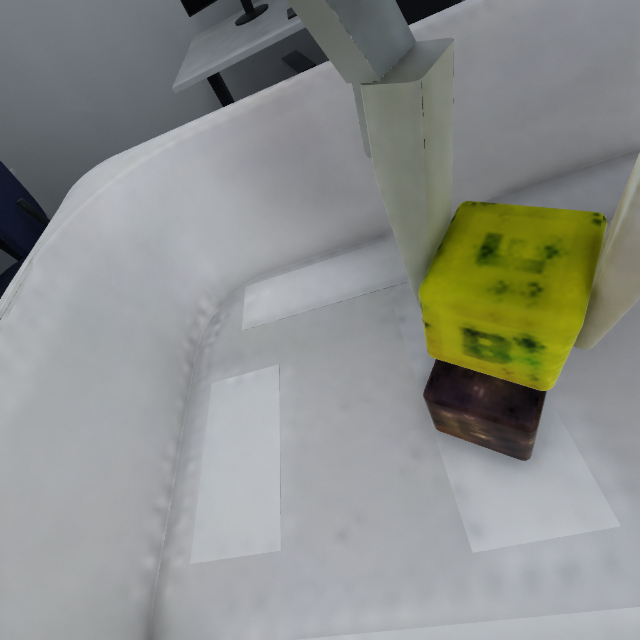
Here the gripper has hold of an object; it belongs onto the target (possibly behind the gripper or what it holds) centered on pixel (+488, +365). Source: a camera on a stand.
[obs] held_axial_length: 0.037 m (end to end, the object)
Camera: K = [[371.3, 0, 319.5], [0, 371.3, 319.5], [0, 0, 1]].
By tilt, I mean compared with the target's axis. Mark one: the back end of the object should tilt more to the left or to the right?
left
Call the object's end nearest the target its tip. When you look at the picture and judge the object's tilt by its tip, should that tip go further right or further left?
The tip should go further right.
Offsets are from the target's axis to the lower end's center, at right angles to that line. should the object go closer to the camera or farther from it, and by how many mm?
closer to the camera, 7.0 mm
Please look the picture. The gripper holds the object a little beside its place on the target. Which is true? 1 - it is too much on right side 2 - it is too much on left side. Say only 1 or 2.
1
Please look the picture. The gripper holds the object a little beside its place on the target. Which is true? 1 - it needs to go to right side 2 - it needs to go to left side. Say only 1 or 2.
2
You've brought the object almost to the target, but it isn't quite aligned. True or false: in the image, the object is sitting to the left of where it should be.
False
